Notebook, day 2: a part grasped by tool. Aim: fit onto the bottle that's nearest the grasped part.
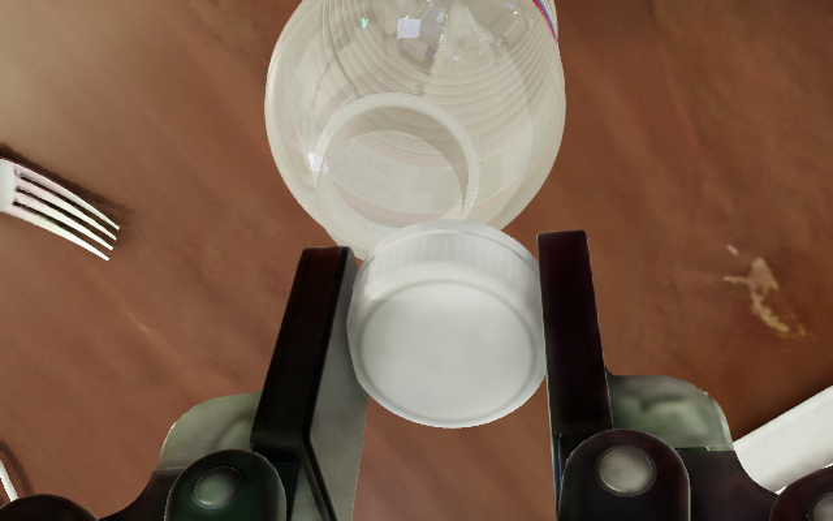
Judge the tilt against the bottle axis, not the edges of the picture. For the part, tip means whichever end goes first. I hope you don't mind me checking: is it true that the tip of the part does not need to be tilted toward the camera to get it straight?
Yes

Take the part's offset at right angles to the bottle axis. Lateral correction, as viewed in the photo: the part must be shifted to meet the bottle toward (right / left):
Left

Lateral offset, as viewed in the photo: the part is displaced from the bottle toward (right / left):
Right

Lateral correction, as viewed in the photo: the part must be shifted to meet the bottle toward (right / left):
Left

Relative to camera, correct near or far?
Near

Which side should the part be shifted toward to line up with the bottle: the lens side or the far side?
the lens side
